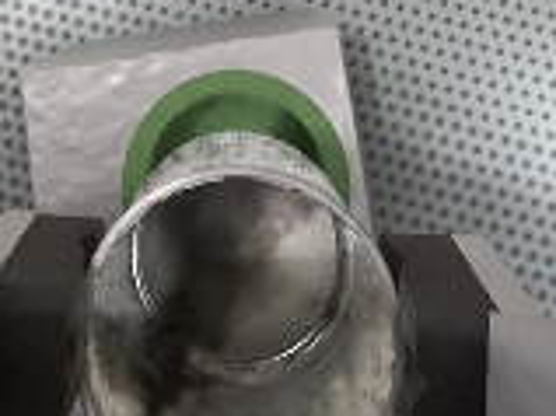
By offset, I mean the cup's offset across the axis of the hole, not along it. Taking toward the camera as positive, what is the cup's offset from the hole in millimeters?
2 mm
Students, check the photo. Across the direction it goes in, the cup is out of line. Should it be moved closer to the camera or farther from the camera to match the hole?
Farther
